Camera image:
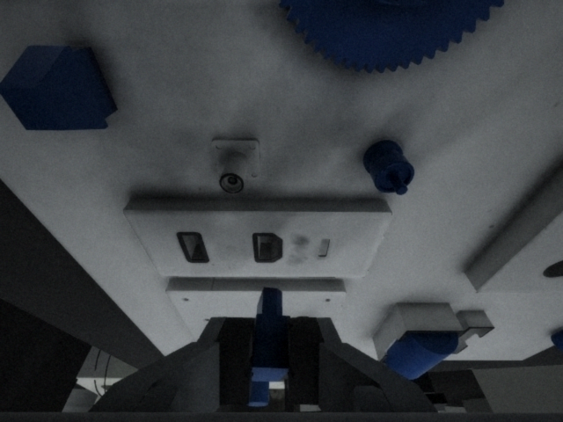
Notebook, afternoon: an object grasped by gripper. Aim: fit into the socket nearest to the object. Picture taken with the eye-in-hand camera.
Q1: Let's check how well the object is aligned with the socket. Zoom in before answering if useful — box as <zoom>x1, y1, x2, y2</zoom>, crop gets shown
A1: <zoom>150, 170, 390, 410</zoom>
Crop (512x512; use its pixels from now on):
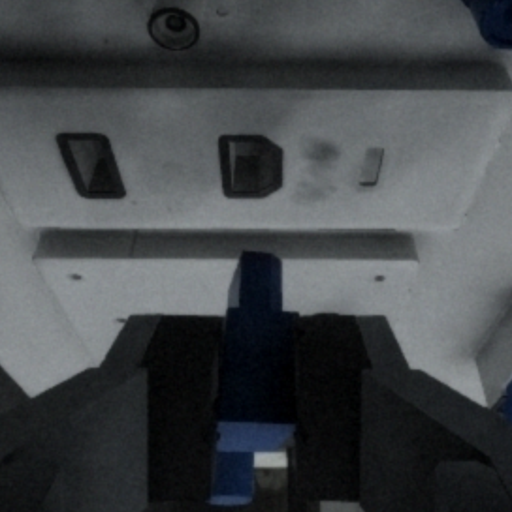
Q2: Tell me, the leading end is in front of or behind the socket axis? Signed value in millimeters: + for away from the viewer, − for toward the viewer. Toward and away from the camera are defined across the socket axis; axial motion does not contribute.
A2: 0
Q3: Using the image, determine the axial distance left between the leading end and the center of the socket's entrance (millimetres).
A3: 26 mm
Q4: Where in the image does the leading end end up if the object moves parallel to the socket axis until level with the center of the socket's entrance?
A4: (258, 167)
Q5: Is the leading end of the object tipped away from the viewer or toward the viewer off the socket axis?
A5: Toward
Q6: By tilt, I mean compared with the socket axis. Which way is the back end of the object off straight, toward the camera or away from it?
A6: Away from the camera, by 3°.
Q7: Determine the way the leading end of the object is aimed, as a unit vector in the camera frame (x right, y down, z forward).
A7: [0.00, -0.71, 0.70]
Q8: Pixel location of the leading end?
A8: (255, 273)
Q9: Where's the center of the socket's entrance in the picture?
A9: (251, 168)
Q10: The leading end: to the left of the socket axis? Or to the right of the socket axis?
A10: Right
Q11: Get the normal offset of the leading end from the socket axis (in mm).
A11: 2 mm
